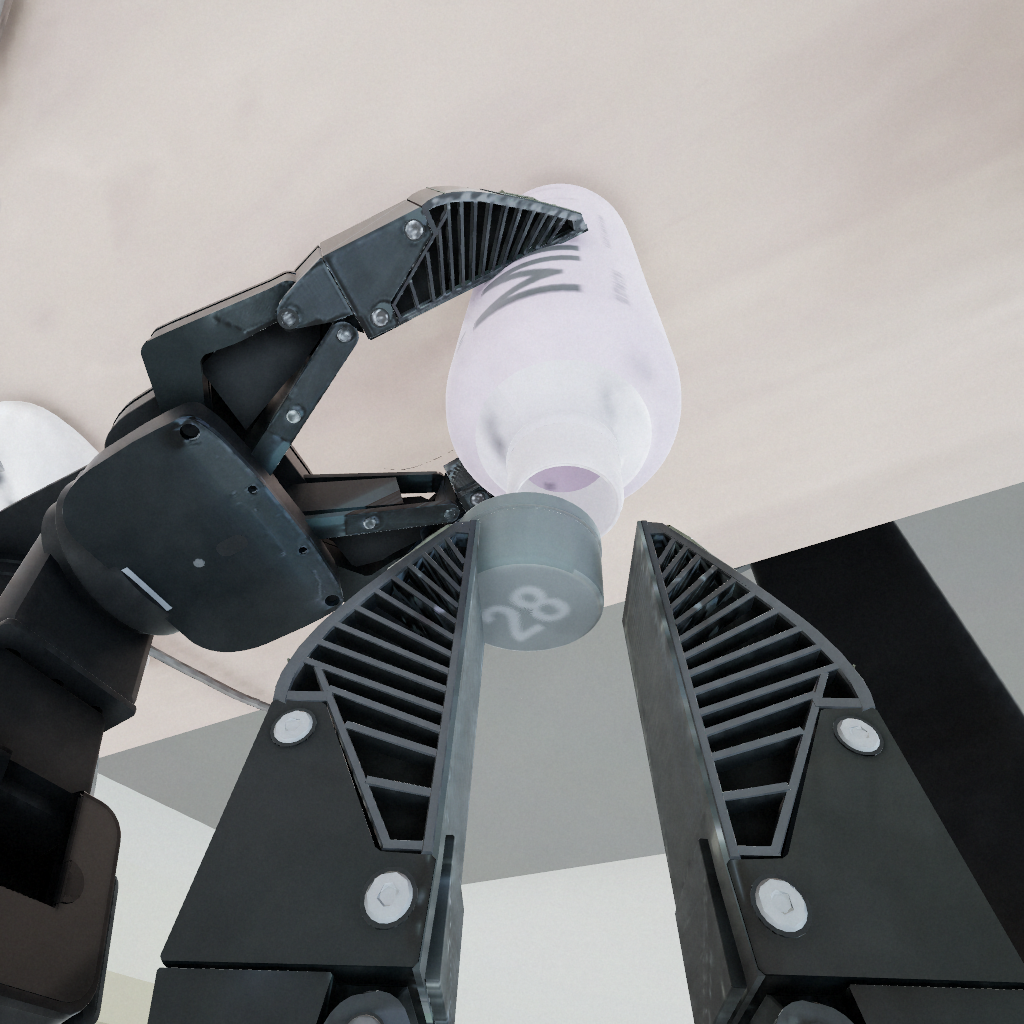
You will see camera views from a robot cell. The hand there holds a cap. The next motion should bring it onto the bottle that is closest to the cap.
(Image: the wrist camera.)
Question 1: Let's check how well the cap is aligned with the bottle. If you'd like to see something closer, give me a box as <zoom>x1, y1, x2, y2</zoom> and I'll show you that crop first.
<zoom>360, 350, 670, 660</zoom>
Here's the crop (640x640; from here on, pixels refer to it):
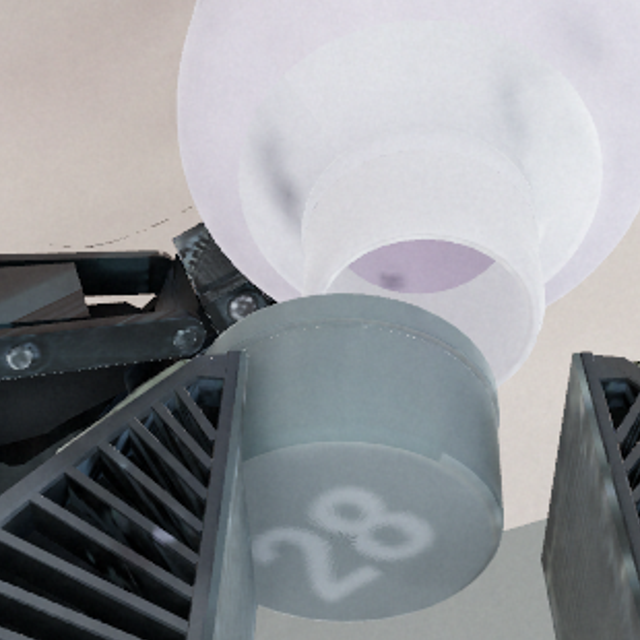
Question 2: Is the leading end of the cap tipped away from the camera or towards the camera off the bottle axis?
towards
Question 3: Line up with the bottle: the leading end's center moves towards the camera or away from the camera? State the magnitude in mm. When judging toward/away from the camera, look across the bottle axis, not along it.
4 mm towards
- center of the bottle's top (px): [422, 325]
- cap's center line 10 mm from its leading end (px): [343, 479]
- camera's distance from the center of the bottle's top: 12.6 cm
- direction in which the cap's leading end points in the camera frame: [0.03, -0.71, 0.71]
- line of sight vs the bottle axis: 40°
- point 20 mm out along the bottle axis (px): [427, 465]
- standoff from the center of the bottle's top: 8 mm
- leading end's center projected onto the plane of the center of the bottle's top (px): [346, 351]
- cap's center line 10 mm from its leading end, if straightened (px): [341, 473]
